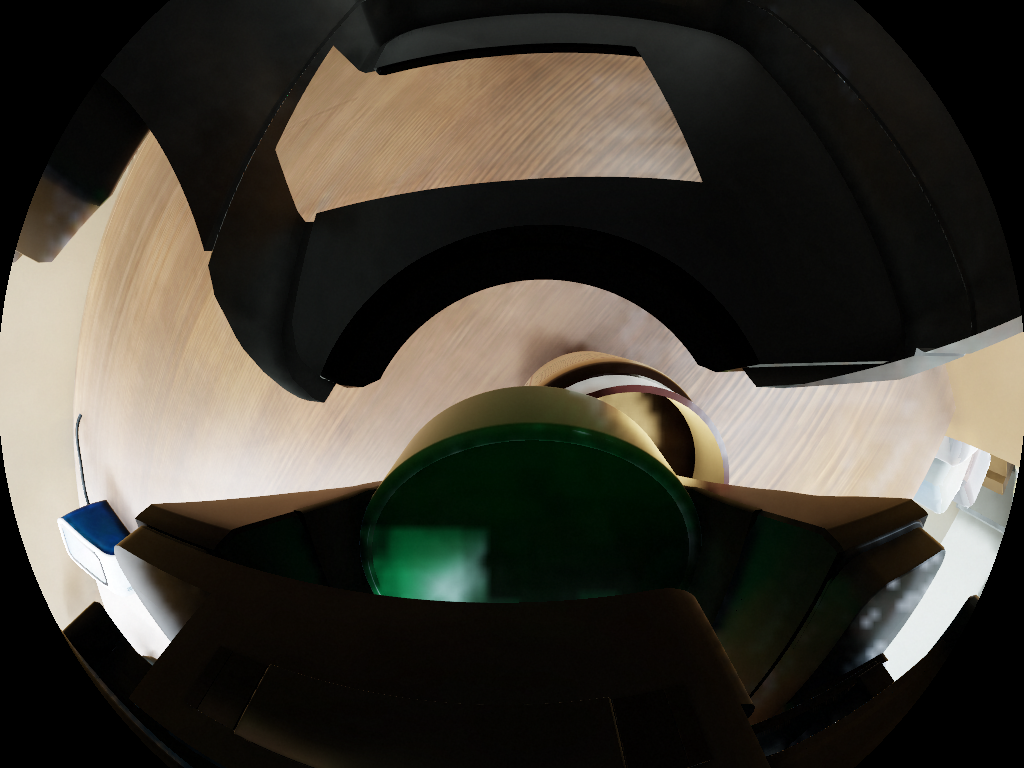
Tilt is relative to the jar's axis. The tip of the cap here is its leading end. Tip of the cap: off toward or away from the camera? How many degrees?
Toward, 5.9°
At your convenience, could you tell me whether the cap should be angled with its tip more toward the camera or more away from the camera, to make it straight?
Away
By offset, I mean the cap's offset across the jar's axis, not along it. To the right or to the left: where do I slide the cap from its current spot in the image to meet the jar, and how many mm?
To the right, 23 mm
